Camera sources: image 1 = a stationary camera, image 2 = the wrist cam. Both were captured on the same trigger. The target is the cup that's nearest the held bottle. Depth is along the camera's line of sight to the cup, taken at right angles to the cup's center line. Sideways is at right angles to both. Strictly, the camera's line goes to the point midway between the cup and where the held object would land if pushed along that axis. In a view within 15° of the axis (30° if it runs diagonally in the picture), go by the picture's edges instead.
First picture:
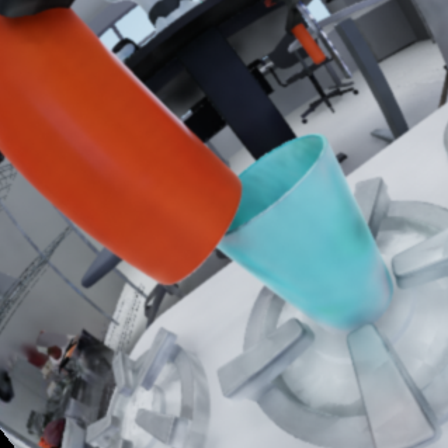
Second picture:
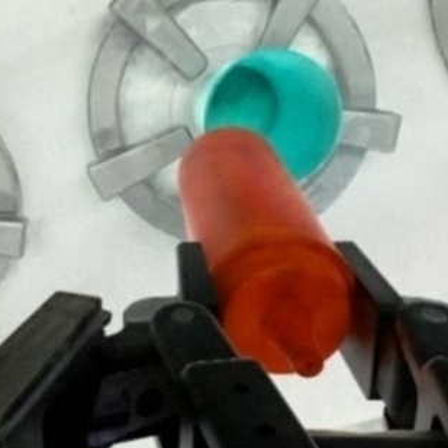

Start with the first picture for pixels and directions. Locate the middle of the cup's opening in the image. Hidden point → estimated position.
(258, 179)
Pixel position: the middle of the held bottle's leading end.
(197, 228)
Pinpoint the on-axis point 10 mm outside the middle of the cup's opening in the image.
(239, 155)
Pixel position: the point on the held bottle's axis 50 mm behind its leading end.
(60, 102)
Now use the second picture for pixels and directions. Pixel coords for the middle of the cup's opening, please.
(273, 120)
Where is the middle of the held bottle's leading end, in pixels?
(228, 175)
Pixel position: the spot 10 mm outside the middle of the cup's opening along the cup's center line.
(280, 122)
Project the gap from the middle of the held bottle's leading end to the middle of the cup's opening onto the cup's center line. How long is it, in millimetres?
4.0 mm
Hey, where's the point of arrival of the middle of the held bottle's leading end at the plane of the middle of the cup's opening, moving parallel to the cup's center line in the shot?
(226, 173)
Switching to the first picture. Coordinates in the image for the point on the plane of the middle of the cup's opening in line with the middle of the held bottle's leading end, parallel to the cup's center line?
(206, 238)
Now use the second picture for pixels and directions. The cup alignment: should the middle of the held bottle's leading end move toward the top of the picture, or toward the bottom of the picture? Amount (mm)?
up, 18.6 mm
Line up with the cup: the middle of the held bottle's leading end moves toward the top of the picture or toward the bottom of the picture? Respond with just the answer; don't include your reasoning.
up
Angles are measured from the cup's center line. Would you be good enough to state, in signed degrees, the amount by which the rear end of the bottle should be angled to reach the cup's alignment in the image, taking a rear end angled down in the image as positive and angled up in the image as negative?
-8.4°
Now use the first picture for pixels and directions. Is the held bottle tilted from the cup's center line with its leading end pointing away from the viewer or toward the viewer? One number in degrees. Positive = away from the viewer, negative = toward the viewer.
6.2
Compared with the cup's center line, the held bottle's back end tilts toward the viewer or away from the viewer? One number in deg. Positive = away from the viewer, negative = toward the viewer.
-6.2
